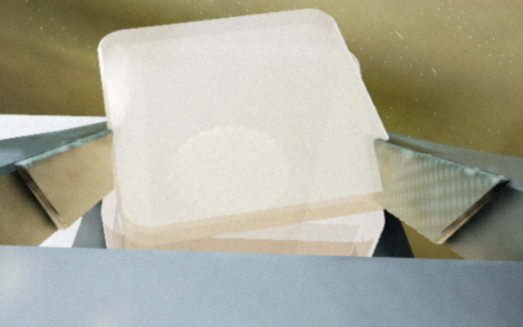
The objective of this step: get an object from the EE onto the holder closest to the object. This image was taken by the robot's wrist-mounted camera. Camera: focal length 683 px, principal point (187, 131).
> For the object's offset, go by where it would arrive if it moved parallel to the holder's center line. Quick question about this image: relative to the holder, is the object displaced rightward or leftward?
It's displaced leftward.

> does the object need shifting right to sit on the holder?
yes

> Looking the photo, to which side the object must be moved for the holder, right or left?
Right

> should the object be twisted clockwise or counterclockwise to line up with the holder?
clockwise

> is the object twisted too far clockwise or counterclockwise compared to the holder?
counterclockwise

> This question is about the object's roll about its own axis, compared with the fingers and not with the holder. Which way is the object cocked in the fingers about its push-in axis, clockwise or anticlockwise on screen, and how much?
anticlockwise, 12°
